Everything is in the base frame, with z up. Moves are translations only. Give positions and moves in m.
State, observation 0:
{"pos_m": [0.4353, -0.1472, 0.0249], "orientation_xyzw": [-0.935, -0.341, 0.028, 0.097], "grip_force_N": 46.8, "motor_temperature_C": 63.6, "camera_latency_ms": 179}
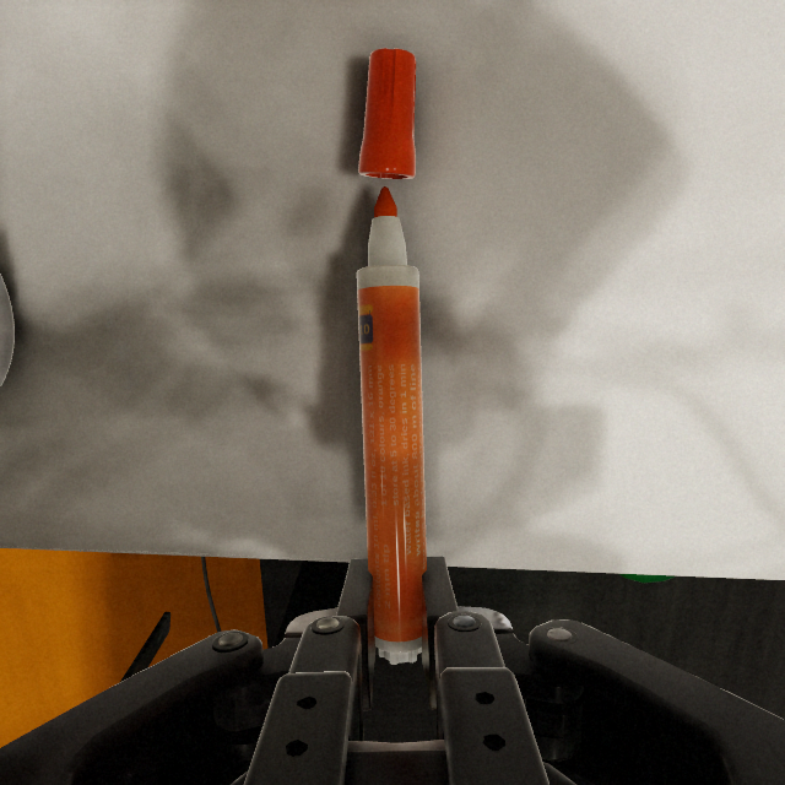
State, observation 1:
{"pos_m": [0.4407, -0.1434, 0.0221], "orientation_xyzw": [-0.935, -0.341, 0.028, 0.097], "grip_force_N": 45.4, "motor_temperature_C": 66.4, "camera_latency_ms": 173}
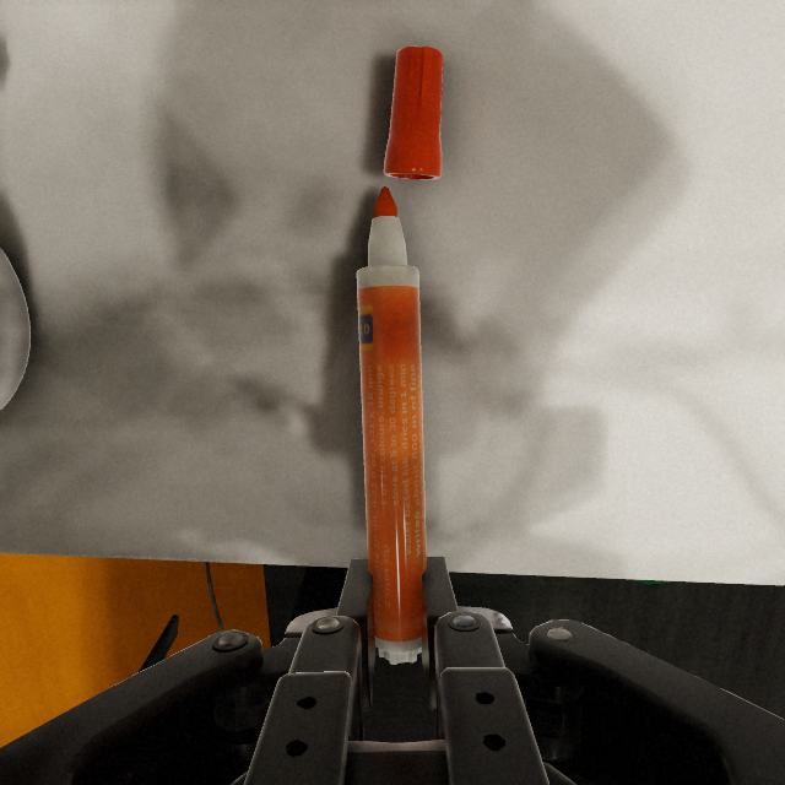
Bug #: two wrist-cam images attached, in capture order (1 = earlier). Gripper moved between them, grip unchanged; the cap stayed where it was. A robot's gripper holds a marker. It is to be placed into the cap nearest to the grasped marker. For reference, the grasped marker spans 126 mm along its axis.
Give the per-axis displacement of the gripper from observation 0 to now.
[0.0054, 0.0038, -0.0028]
